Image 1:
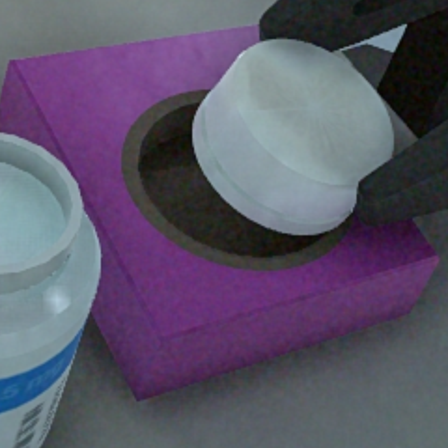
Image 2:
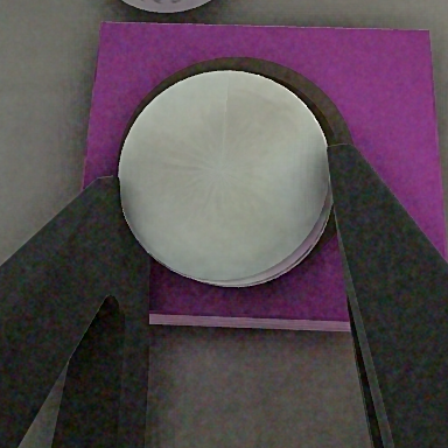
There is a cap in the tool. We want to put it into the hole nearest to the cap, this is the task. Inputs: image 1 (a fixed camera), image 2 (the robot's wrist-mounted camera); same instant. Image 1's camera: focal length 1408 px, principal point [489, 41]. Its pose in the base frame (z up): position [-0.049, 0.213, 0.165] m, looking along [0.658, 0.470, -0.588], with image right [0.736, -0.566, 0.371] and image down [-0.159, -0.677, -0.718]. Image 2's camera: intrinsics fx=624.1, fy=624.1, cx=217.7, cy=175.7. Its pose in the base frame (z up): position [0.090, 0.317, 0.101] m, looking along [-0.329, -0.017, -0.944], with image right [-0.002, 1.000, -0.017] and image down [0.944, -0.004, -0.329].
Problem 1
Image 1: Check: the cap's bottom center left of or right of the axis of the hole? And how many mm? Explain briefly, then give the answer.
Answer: Bottom at [277, 156], hole at [242, 175]
Gap along the axis ≈ 2.9 mm
Pushed straight in, it lands at [272, 169]
Its miss has a component of 25.5 px right
Scale that way ≈ 6.75 px/mm
Offset = 25.5 / 6.75 = 3.8 mm
Final answer: right, 3.8 mm
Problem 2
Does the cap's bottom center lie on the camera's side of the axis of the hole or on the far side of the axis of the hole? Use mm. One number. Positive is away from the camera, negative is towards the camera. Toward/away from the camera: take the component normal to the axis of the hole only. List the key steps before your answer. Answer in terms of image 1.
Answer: Image 1: bottom at [277, 156], hole at [242, 175]
Image 2: bottom at [234, 188], hole at [236, 162]
Let g be the gap along the axis, d the offset away from image 1's camera, and s the offset to the right in image 1
s ≈ 3.8 mm
In image 1 it looks 4.4 mm out along the axis: 0.71 g + 0.71 d - 0.01 s = 4.4
In image 2 it looks -3.7 mm out along the axis: 0.35 g - 0.65 d - 0.67 s = -3.7
Solving: g = 2.9 mm, d = 3.3 mm
Final answer: 3.3
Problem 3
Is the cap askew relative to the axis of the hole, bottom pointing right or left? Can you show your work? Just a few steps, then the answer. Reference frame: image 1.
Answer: Bottom at [277, 156]
10 mm back along its center line: [309, 117]
If it were straight, that would be at [296, 110]
The difference has a component of 14.3 px right
At about 6.93 px/mm, that's 14.3 / 6.93 = 2.1 mm
Its upper end leans asin(2.1 / 10) = 12° that way, so its bottom points left
Final answer: left
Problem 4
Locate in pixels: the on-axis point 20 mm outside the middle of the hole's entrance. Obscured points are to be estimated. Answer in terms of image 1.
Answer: [280, 80]
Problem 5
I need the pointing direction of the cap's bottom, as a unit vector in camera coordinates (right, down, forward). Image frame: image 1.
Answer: [-0.55, 0.62, 0.56]
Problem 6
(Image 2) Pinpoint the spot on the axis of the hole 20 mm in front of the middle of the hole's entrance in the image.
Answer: [238, 102]
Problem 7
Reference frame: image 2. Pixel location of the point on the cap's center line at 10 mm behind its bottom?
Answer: [222, 174]
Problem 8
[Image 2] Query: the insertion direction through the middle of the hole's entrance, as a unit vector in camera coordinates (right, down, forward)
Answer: [0.02, 0.33, 0.94]
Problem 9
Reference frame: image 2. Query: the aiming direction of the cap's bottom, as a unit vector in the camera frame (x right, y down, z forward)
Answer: [0.17, 0.19, 0.97]
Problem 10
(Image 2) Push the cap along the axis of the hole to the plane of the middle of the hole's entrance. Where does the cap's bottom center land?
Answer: [234, 194]
